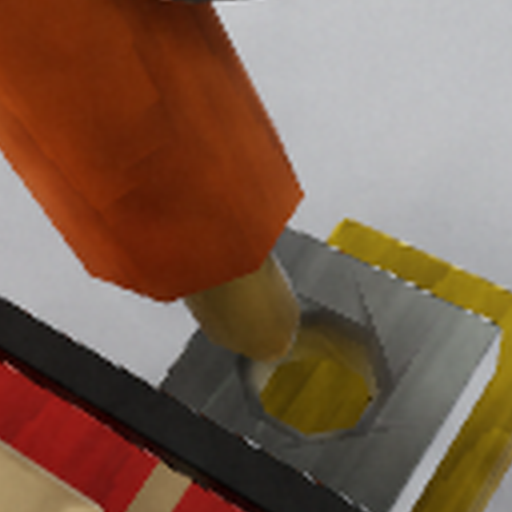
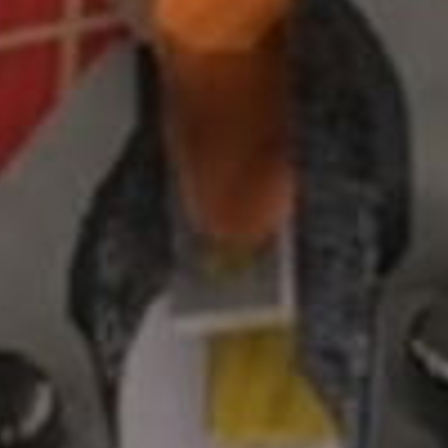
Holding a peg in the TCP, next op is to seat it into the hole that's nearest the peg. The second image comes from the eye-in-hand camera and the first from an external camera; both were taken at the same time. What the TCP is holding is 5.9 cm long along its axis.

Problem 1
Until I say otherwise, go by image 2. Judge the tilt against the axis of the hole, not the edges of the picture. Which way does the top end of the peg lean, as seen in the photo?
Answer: Right

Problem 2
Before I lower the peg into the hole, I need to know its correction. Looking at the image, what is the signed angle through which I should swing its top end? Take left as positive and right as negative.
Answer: 16°

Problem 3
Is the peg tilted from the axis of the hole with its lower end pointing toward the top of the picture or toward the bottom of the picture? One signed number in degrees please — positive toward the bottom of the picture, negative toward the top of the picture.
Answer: 0
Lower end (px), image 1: (269, 343)
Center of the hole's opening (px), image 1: (313, 373)
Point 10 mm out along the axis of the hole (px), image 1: (307, 307)
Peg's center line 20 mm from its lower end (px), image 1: (158, 163)
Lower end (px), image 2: (242, 244)
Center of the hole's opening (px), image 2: (224, 250)
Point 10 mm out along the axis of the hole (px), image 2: (199, 222)
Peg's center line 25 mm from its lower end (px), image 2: (235, 159)
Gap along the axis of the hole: 1 mm
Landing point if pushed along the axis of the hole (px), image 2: (245, 247)
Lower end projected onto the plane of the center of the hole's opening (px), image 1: (270, 350)

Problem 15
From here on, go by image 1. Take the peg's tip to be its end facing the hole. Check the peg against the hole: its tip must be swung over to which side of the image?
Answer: Left

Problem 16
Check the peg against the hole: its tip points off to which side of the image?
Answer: Right
